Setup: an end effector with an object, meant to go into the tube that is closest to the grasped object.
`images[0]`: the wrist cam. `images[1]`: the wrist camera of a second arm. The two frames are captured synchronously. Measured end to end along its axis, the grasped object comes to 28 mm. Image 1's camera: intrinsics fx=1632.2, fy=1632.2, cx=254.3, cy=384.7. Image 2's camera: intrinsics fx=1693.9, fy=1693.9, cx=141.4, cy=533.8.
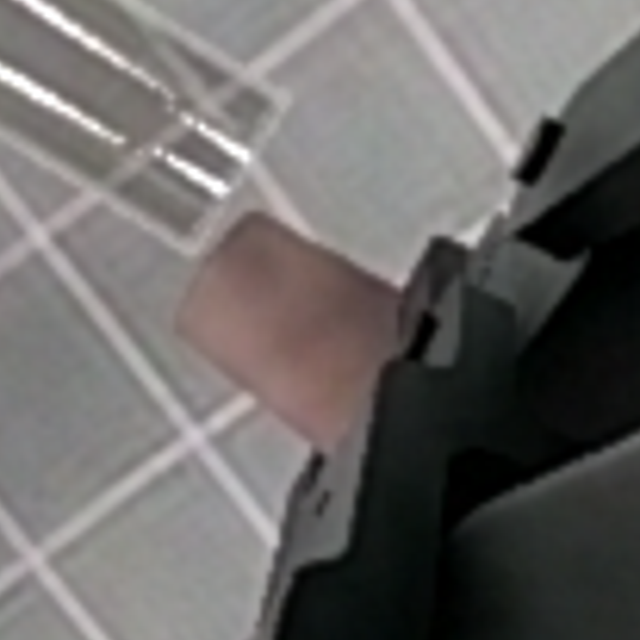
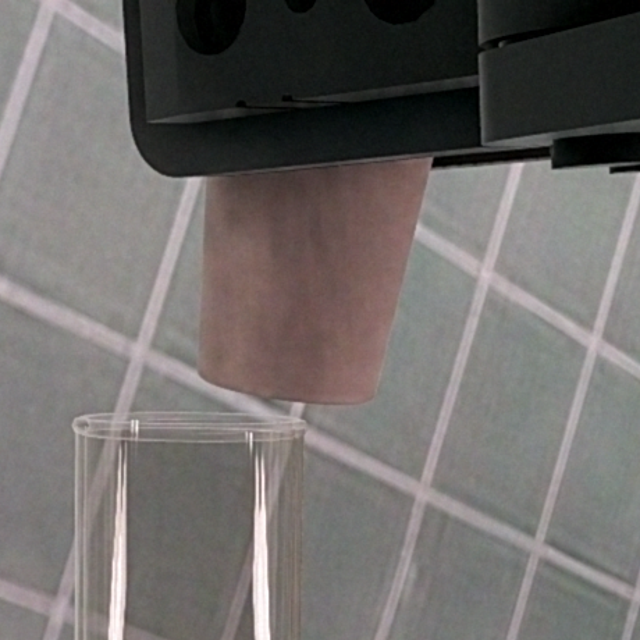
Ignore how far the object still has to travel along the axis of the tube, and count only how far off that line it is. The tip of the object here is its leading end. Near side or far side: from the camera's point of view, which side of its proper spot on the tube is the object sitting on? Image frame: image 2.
Far side
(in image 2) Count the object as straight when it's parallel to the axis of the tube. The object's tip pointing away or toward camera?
away
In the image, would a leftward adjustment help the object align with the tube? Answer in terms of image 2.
Yes
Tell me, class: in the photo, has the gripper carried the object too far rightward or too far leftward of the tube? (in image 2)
It has carried it too far rightward.
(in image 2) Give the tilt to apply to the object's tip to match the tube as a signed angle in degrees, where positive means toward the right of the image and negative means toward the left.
+7°
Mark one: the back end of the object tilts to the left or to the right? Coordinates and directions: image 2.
right
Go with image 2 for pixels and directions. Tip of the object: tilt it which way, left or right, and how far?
7° to the right
